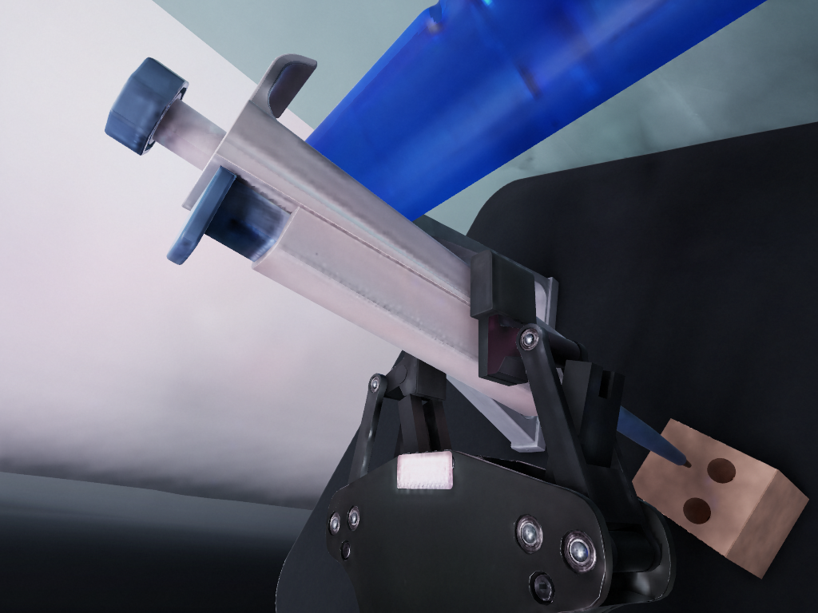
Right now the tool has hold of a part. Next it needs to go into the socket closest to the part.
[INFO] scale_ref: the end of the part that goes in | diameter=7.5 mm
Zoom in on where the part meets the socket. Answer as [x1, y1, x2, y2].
[640, 430, 760, 550]
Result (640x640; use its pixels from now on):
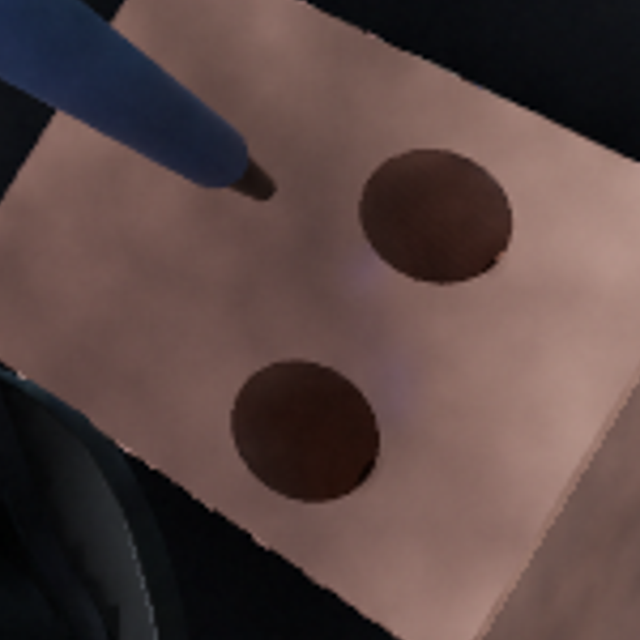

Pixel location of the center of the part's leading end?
(259, 186)

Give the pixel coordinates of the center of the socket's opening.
(434, 215)

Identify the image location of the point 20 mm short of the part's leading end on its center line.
(148, 111)

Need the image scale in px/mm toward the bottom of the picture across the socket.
11.7

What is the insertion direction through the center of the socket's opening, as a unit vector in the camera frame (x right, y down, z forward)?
[0.73, 0.50, 0.47]

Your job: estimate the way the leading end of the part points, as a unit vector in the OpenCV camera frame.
[0.74, 0.47, 0.47]

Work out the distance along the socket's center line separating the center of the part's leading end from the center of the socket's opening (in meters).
0.030 m

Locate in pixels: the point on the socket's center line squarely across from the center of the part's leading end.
(294, 101)

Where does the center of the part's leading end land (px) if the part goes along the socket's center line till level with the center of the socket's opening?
(402, 295)

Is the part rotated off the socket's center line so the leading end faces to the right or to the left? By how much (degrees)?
Right, 1°

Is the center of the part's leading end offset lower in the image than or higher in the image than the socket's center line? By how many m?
Lower, 0.006 m

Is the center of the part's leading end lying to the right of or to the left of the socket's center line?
Left
